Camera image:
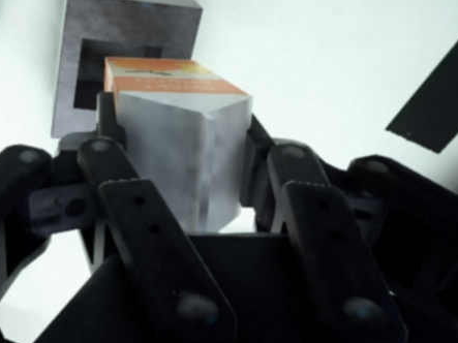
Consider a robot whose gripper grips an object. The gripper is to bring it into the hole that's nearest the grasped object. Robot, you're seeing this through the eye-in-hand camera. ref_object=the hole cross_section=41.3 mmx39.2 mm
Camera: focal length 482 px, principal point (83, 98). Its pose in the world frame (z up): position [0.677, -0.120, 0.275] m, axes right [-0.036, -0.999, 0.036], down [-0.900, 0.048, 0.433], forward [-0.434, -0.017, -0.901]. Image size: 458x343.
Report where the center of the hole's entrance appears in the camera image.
(116, 78)
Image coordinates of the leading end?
(147, 98)
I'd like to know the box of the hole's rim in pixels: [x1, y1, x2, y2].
[72, 38, 163, 116]
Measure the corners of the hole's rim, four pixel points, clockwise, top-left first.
(82, 38), (163, 47), (148, 116), (72, 108)
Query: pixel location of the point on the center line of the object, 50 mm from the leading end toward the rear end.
(166, 128)
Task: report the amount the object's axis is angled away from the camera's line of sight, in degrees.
14°
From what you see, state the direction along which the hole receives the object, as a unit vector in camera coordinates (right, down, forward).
[-0.04, -0.43, 0.90]
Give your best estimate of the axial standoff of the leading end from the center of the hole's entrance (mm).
33 mm
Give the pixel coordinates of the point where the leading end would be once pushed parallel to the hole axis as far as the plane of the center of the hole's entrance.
(137, 71)
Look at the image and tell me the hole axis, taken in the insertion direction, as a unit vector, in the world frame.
[0.00, 0.00, -1.00]
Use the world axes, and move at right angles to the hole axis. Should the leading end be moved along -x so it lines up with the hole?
yes
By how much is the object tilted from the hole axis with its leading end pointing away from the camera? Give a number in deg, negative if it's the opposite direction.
+14
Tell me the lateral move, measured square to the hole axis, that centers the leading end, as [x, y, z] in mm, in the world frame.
[-3.6, 10.7, 0.0]
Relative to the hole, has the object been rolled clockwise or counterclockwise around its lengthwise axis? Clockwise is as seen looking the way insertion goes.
counterclockwise
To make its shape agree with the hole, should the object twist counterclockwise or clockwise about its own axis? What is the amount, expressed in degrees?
clockwise, 5°
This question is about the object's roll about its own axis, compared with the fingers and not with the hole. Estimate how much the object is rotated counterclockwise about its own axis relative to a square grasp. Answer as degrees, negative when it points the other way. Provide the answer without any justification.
0
